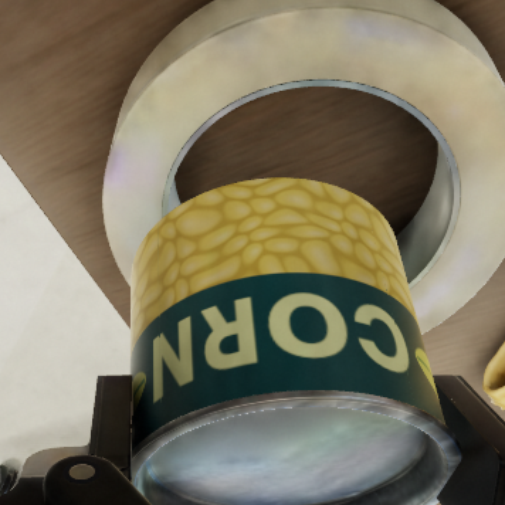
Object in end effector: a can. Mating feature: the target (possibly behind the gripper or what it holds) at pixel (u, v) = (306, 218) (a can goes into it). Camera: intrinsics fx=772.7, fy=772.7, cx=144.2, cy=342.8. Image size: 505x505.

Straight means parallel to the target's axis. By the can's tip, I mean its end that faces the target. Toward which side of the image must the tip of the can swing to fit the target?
Right
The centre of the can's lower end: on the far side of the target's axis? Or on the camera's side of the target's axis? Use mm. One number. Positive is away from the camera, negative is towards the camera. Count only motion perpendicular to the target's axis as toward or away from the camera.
-5.8
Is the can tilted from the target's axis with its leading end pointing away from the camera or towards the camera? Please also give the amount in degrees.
towards, 11.6 deg
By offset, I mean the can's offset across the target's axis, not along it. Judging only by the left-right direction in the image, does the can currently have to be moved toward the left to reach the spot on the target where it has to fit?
No
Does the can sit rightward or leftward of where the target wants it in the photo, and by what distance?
Leftward, 12.0 mm
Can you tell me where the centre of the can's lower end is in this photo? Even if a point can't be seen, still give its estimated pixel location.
(262, 276)
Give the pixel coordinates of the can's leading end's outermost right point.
(397, 260)
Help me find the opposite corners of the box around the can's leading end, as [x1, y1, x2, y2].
[131, 175, 397, 352]
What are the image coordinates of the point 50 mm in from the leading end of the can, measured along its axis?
(284, 460)
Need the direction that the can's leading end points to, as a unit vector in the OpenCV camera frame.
[0.00, -0.80, 0.59]
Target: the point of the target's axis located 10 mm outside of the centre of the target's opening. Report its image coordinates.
(308, 239)
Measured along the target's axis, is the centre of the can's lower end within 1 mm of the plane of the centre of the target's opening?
no
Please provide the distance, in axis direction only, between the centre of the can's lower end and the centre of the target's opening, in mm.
31.9 mm
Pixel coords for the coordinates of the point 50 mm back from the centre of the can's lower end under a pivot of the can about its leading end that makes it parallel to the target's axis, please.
(264, 433)
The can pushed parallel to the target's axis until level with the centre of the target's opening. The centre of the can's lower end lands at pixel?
(261, 204)
